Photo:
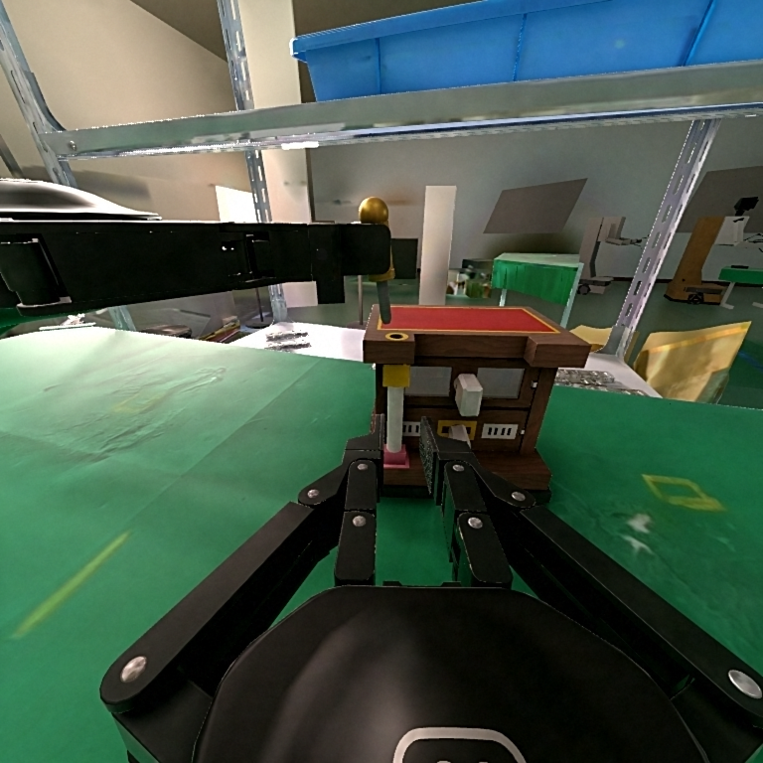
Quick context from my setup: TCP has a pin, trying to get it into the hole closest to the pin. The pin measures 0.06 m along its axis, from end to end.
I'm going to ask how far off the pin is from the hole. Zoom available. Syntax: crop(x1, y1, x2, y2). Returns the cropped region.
crop(330, 270, 430, 370)
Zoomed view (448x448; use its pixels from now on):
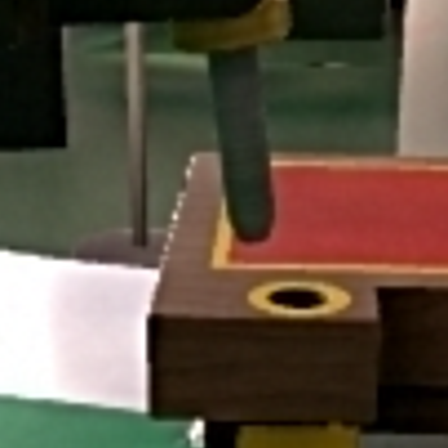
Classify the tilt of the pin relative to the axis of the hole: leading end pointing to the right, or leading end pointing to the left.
Right
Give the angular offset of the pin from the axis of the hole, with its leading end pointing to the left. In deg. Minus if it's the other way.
-7
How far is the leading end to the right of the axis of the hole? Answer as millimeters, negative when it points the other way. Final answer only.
-6
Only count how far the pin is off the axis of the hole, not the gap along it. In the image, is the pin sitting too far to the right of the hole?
No
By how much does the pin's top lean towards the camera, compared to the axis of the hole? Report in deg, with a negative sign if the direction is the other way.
3
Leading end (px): (254, 239)
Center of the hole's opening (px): (299, 297)
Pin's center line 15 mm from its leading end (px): (239, 116)
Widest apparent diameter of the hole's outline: 56 px
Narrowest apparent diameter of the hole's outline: 18 px
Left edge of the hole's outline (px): (270, 297)
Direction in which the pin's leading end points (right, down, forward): [0.12, 0.86, 0.50]
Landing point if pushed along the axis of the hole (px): (253, 306)
